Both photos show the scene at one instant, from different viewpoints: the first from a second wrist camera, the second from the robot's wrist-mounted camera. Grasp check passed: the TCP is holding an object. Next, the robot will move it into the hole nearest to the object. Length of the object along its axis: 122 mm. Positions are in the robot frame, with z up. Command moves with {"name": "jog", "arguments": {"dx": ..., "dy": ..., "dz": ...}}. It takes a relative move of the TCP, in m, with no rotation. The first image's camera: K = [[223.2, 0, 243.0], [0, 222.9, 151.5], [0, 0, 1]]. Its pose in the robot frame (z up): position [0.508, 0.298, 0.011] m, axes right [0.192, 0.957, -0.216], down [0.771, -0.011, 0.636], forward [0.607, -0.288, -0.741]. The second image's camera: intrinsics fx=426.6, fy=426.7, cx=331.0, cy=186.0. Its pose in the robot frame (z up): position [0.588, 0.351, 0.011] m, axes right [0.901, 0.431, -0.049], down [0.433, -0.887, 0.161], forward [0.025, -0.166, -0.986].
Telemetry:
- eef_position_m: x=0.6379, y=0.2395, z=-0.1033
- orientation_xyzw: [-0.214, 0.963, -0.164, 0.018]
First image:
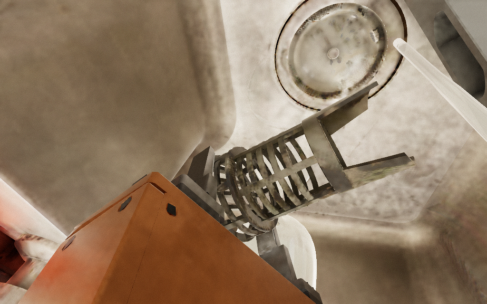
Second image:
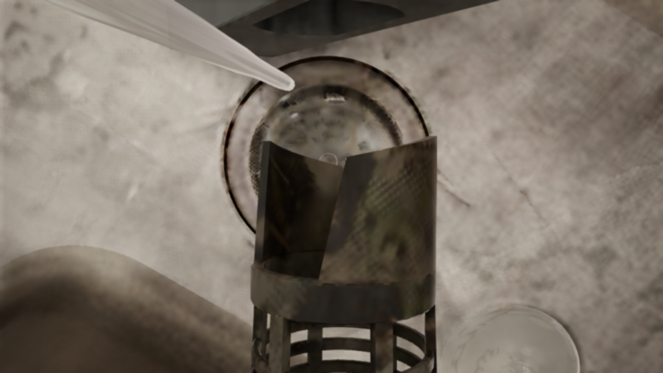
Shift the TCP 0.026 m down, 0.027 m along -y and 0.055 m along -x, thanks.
{"name": "jog", "arguments": {"dx": -0.0550, "dy": -0.0270, "dz": -0.0260}}
